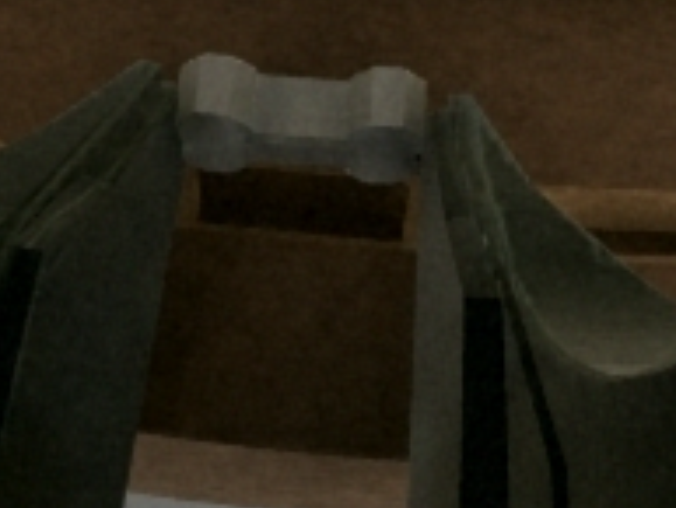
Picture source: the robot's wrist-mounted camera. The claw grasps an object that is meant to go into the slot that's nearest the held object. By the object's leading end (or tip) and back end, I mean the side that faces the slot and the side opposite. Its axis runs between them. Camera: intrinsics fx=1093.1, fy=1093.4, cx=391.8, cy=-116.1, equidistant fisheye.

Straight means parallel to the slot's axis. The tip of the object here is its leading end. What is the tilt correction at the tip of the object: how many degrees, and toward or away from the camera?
10° toward the camera
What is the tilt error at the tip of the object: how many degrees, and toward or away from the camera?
10° away from the camera
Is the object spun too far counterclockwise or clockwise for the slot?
Counterclockwise
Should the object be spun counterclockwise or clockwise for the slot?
Clockwise
